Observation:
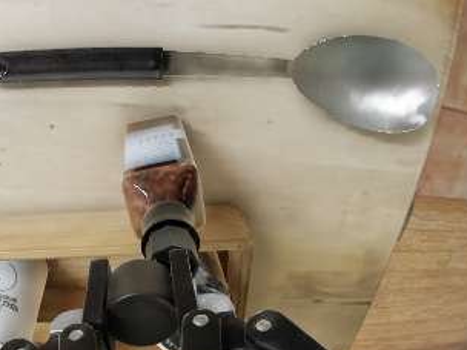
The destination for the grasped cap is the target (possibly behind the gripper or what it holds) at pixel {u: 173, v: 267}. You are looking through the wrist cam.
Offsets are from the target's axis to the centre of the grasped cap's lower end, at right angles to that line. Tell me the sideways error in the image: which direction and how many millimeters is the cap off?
Left, 13 mm

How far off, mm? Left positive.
13 mm

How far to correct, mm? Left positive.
-13 mm

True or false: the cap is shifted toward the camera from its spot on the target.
False
